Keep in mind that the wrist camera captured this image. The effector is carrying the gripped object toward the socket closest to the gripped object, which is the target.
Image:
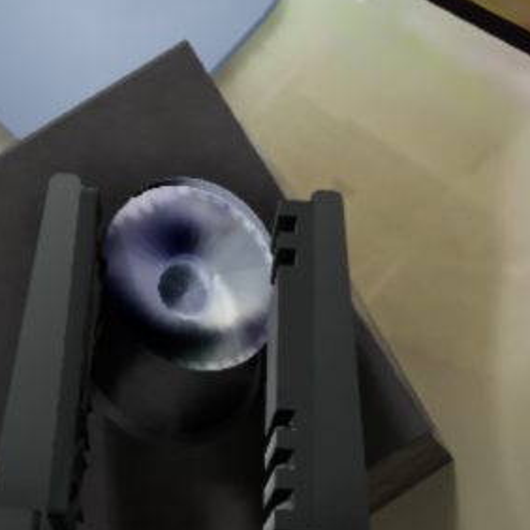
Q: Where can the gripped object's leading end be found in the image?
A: [195, 264]
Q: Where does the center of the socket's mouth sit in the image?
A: [163, 340]
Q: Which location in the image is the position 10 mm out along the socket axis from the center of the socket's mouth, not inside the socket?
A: [160, 349]
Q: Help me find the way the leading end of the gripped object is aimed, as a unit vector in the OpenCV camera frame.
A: [0.10, -0.12, 0.99]
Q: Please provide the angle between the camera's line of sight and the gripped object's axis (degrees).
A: 16°
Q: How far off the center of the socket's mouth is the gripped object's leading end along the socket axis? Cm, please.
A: Hard to tell from nearly end-on: about 0 to 1.6 cm. A side view would settle it.
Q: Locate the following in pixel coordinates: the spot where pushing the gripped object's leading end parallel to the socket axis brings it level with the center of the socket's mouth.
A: [195, 263]
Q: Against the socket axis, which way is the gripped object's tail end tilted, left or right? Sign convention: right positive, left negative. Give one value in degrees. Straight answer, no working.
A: -2
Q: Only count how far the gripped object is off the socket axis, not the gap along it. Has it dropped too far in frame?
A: No
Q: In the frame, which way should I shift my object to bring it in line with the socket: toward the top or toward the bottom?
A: bottom
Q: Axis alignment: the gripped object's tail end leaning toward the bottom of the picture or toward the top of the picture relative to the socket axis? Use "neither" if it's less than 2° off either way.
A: down
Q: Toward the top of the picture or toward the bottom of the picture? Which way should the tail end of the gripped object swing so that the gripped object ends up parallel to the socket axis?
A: up
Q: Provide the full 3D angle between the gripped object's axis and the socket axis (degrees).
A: 14°
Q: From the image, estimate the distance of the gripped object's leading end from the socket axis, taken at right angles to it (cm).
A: 1.1 cm
